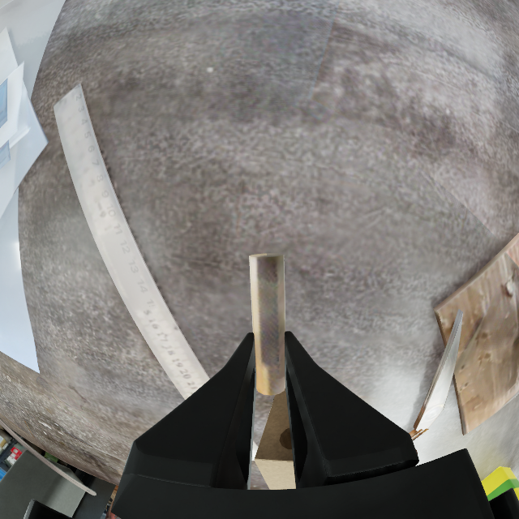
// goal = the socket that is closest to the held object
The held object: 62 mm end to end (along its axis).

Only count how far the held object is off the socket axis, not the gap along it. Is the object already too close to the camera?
No

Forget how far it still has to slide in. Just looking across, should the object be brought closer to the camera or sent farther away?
closer

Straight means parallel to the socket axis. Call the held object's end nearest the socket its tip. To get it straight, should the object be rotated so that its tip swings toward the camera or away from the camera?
Away from the camera

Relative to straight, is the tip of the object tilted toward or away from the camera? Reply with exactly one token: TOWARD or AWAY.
TOWARD

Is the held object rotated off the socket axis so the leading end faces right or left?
Left

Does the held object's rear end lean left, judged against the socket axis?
No

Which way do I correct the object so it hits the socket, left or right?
right

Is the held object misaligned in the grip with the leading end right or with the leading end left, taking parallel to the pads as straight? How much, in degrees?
0°

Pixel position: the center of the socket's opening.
(295, 437)

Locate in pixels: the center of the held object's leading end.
(270, 387)

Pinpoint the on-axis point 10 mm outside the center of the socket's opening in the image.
(292, 426)

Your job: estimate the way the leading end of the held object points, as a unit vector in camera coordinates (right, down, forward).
[0.05, 0.99, 0.13]

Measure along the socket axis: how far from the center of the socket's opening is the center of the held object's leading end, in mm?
32.3 mm

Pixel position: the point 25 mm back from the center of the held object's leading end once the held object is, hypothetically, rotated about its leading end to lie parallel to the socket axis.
(258, 344)

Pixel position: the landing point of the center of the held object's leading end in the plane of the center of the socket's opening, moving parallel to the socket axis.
(283, 428)
